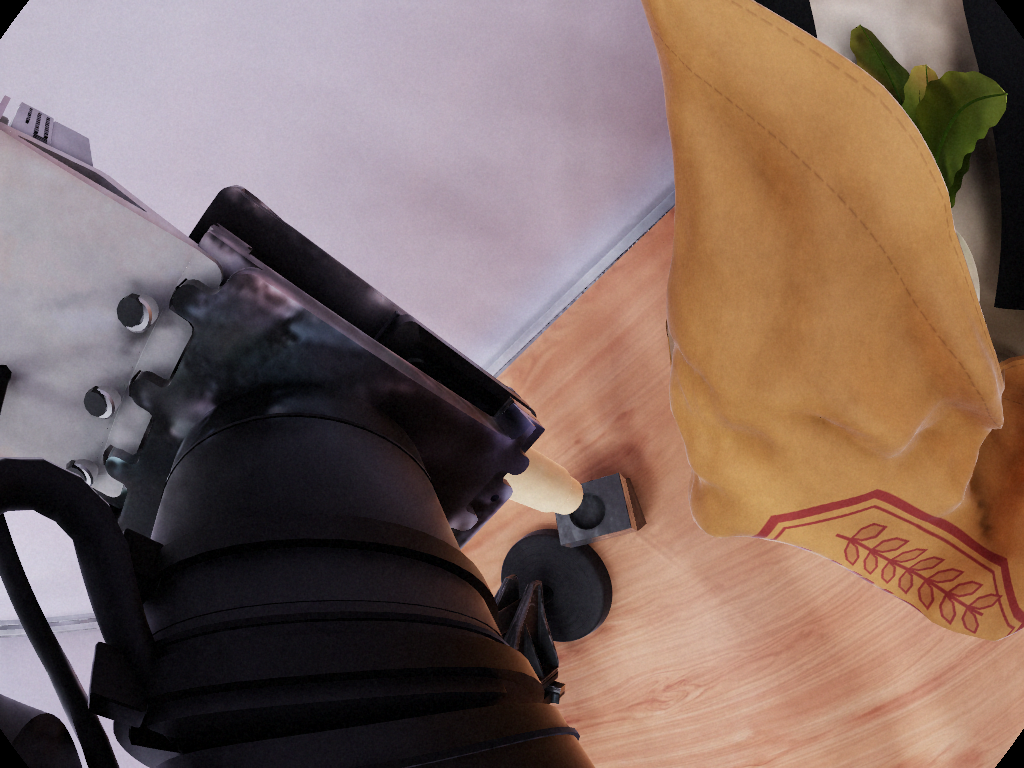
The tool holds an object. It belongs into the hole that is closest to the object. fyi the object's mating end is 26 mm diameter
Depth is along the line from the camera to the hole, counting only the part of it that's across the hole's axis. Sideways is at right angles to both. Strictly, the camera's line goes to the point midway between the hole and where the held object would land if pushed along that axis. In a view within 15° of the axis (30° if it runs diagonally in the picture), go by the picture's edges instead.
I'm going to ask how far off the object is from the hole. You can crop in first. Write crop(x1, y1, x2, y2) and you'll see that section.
crop(490, 440, 630, 580)
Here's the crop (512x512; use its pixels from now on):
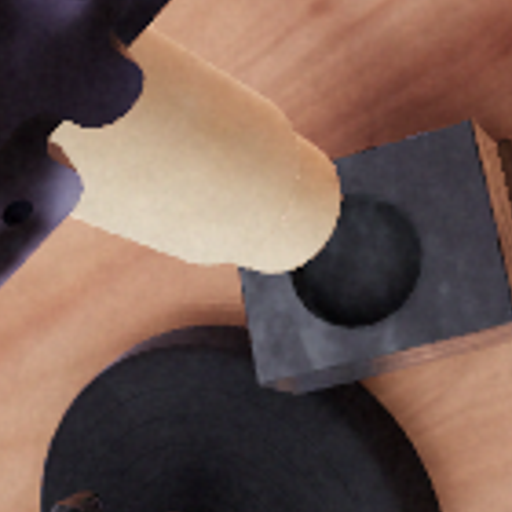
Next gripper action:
Tilt the object's back end 13° toward the camera, pivoting on its leading end. Move the object 2.2 mm down in the image and 6.5 mm toward the camera. Then guide it straight in.
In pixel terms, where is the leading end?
(283, 207)
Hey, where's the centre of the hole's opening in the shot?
(354, 259)
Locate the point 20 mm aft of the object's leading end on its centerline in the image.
(224, 178)
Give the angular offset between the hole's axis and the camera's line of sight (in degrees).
18°
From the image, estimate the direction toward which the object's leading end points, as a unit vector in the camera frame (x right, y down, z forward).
[0.61, 0.45, 0.66]
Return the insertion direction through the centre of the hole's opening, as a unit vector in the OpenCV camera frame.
[0.43, 0.41, 0.80]
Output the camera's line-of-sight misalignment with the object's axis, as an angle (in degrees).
35°
